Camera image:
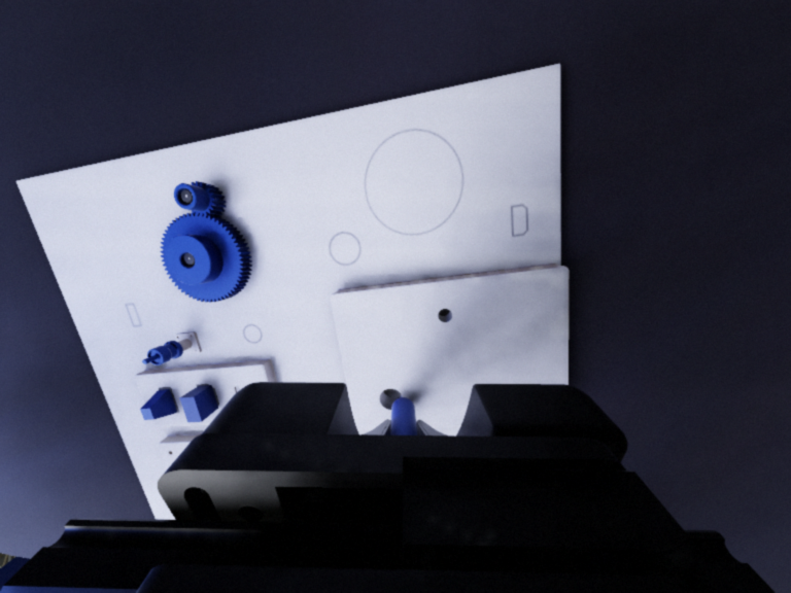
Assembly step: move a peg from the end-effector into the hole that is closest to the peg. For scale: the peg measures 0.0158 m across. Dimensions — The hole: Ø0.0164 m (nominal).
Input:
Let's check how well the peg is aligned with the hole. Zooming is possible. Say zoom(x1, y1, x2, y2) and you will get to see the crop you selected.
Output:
zoom(350, 350, 460, 460)
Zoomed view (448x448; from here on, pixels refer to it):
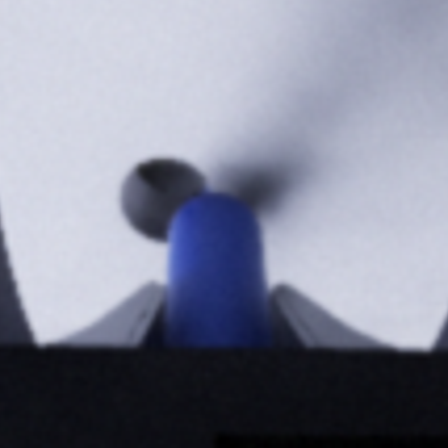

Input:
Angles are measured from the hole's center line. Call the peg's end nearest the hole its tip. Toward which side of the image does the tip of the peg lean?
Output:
Left

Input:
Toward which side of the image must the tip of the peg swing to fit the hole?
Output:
Right

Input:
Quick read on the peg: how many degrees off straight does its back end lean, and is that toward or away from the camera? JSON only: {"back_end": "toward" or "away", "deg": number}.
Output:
{"back_end": "toward", "deg": 10}

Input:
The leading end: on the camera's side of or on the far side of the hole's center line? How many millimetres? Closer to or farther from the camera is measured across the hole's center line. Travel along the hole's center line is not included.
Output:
0 mm

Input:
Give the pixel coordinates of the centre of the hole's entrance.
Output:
[167, 201]

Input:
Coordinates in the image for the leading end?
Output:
[215, 236]

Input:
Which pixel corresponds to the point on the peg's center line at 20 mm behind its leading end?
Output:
[217, 303]

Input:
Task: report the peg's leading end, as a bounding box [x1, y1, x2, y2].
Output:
[169, 191, 261, 281]

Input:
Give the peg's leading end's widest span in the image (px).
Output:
93

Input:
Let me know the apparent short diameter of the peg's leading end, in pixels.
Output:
90

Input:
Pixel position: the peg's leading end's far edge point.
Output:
[209, 281]

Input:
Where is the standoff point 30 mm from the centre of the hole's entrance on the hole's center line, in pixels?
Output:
[143, 327]

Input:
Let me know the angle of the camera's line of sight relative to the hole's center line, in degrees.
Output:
36

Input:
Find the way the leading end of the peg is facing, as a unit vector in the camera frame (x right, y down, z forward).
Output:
[0.02, -0.05, 1.00]

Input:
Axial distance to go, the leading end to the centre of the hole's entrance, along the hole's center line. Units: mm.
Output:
6 mm

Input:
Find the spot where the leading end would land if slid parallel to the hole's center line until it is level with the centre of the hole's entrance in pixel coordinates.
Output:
[218, 212]
